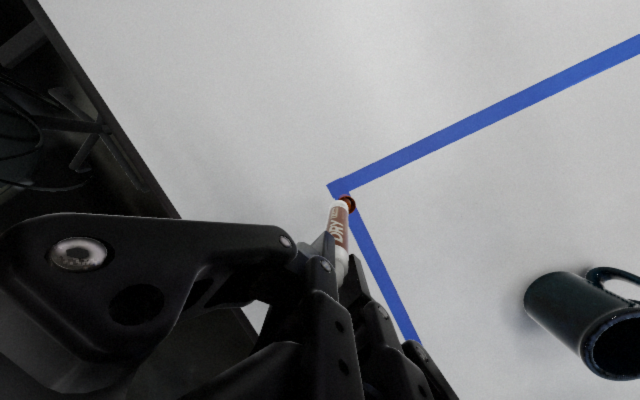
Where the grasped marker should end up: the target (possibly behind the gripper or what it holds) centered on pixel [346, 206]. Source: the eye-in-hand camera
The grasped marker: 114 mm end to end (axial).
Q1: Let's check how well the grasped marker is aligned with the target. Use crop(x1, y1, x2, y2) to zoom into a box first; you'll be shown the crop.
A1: crop(300, 160, 400, 260)
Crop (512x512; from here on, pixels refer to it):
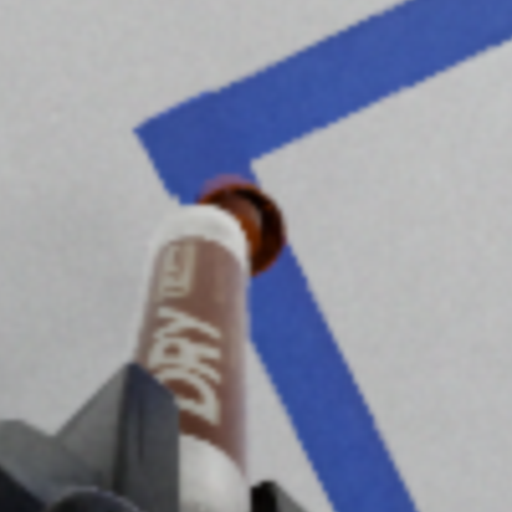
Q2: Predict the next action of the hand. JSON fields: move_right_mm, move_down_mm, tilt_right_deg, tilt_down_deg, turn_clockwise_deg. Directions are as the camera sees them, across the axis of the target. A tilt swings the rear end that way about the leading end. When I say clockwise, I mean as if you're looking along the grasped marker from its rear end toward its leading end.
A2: {"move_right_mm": 7.7, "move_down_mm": -0.3, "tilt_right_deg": 4, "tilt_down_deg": -6, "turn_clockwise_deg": 0}
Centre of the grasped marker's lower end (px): (198, 249)
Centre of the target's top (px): (238, 239)
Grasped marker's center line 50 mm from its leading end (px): (185, 374)
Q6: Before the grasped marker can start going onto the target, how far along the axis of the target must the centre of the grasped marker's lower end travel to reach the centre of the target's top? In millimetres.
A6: Can't tell exactly at this size: roughly 0 to 15 mm. A closer look would help.
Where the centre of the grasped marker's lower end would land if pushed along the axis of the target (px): (197, 241)
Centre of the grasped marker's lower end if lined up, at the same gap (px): (241, 248)
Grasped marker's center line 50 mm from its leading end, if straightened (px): (212, 342)
